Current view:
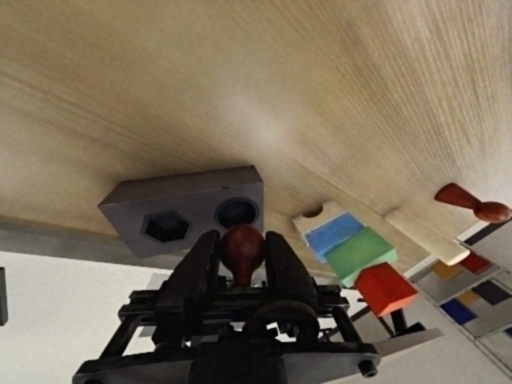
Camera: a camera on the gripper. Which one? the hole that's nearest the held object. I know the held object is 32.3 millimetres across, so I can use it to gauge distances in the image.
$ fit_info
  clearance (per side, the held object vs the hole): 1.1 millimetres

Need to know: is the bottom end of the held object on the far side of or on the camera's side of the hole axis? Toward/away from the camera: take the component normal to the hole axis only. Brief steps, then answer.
Leading end at (243, 239), hole at (237, 216)
Gap along the axis ≈ 29.9 mm
Pushed straight in, it lands at (237, 213)
Its miss has a component of 2.5 px towards the camera
Scale that way ≈ 0.83 px/mm
Offset = 2.5 / 0.83 = 3.0 mm
Answer: camera's side
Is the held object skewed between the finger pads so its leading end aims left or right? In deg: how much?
0 degrees
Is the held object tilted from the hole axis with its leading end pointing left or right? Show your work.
Leading end at (243, 239)
30 mm back along its center line: (242, 274)
If it were straight, that would be at (251, 278)
The difference has a component of 8.0 px left
At about 1.76 px/mm, that's 8.0 / 1.76 = 4.5 mm
Its tail end leans asin(4.5 / 30) = 9° that way, so its leading end points right
Answer: right
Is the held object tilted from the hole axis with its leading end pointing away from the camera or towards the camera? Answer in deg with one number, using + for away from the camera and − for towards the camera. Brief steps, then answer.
Leading end at (243, 239)
30 mm back along its center line: (242, 274)
If it were straight, that would be at (251, 278)
The difference has a component of 5.4 px towards the camera
At about 0.92 px/mm, that's 5.4 / 0.92 = 5.9 mm
Its tail end leans asin(5.9 / 30) = 11° that way, so its leading end points away from the camera
Answer: 11
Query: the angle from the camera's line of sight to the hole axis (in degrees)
42
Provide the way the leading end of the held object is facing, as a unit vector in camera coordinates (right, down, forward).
[-0.07, -0.38, 0.92]
